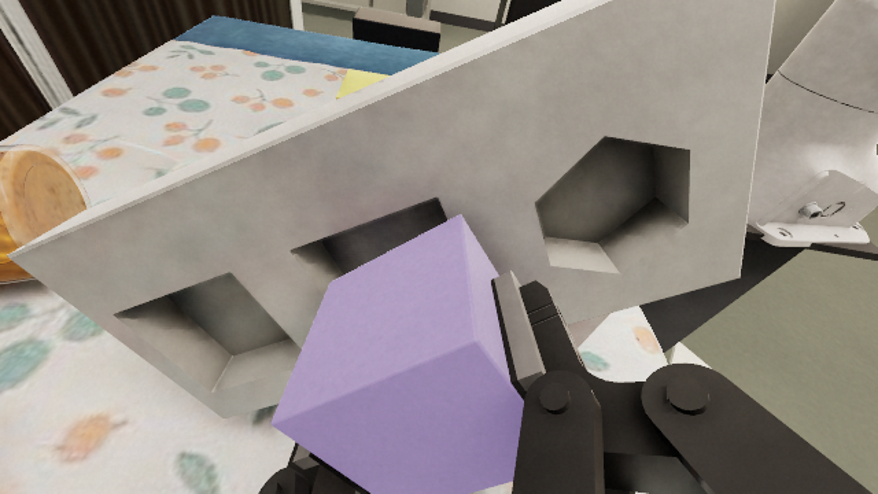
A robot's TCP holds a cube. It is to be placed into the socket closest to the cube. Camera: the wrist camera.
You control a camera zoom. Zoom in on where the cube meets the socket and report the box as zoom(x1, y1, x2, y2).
zoom(150, 34, 610, 494)
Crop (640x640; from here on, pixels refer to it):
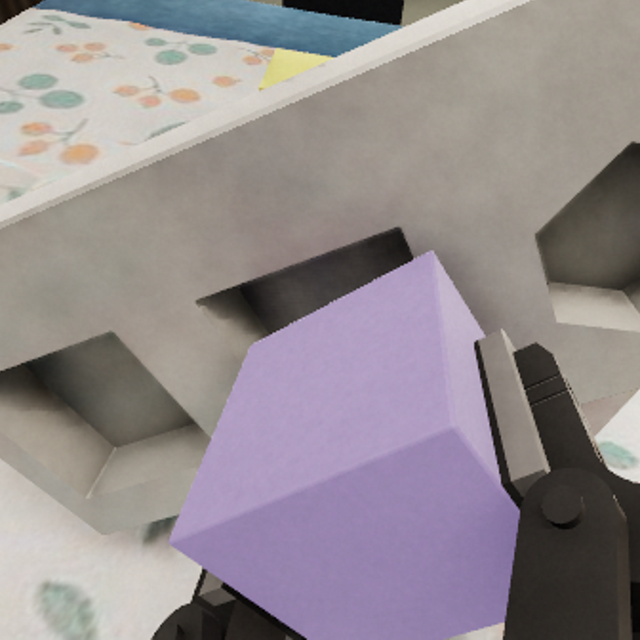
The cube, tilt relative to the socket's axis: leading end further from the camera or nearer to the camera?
further
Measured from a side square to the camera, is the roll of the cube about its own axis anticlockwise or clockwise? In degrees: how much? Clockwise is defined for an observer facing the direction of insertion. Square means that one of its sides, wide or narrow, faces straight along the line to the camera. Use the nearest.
anticlockwise, 32°
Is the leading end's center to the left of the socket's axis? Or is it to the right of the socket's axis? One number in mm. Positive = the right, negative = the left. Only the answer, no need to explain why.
13.0
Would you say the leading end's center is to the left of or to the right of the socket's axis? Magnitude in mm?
right, 13.0 mm
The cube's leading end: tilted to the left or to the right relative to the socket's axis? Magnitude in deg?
right, 1°
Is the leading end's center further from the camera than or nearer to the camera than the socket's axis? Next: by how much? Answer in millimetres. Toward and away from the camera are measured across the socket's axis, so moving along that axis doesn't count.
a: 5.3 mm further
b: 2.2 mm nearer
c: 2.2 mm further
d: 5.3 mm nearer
a
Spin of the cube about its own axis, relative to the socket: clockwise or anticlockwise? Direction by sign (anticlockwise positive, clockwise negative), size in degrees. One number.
9
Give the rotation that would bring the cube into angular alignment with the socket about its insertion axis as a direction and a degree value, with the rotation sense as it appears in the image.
clockwise 9 deg
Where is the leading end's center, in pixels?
(392, 372)
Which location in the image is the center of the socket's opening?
(341, 347)
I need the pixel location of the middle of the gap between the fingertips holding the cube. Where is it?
(393, 426)
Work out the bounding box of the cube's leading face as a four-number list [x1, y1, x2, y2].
[249, 249, 523, 463]
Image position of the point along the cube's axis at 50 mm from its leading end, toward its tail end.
(388, 573)
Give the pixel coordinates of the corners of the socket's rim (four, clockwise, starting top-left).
(193, 300), (400, 225), (468, 387), (297, 437)
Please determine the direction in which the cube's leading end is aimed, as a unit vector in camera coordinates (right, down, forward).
[-0.01, -0.53, 0.85]
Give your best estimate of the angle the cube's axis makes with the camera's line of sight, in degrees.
41°
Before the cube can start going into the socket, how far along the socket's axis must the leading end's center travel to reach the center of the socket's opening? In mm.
2.5 mm
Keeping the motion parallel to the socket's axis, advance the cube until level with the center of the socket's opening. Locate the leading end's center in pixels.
(392, 365)
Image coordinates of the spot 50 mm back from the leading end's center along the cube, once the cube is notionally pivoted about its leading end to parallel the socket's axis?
(395, 579)
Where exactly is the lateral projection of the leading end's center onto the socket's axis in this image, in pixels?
(340, 354)
